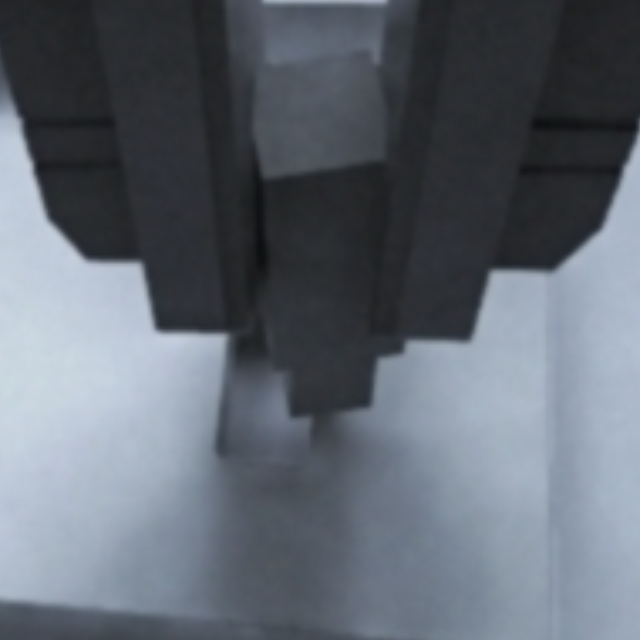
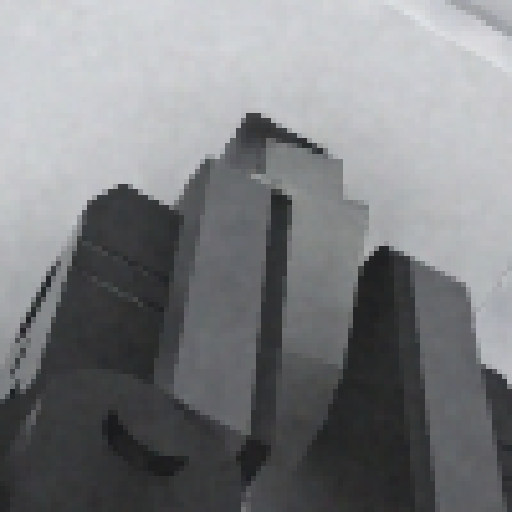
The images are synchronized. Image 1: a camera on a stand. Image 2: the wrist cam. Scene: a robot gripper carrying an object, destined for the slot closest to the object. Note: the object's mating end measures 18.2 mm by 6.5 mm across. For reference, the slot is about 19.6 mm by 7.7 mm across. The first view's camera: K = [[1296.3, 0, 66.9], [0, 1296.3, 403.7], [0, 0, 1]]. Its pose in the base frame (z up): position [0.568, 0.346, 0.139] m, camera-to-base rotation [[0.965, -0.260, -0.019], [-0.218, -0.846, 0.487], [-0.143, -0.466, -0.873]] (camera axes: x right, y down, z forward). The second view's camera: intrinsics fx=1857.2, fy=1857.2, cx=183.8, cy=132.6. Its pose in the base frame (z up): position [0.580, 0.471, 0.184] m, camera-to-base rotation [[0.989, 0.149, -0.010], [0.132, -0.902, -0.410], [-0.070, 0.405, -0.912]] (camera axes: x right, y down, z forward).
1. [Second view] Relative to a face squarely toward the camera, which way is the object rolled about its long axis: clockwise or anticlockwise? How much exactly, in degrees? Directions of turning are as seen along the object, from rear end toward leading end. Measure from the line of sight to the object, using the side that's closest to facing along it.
clockwise, 14°

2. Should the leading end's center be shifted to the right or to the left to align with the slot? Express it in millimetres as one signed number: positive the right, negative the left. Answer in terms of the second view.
-4

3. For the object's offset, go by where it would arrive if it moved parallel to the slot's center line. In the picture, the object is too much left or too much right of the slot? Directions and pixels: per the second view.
Too much right

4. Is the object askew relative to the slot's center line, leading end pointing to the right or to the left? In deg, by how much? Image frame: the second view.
0°

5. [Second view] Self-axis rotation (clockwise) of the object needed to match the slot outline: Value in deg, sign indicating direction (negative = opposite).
14
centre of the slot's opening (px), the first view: (270, 357)
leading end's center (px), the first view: (311, 317)
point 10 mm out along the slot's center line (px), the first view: (269, 294)
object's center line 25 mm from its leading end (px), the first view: (317, 117)
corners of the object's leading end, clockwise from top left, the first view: (255, 235), (330, 223), (371, 407), (290, 418)
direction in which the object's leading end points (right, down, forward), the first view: [0.15, 0.47, 0.87]
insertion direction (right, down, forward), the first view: [0.14, 0.47, 0.87]
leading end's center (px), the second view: (273, 244)
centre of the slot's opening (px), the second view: (231, 221)
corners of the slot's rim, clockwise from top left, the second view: (249, 110), (329, 153), (214, 327), (137, 287)
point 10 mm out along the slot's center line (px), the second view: (225, 277)
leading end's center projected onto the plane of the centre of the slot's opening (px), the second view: (274, 223)
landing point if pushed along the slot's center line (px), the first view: (310, 341)

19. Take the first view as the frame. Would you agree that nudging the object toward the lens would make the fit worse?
No

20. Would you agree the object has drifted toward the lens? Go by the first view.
No
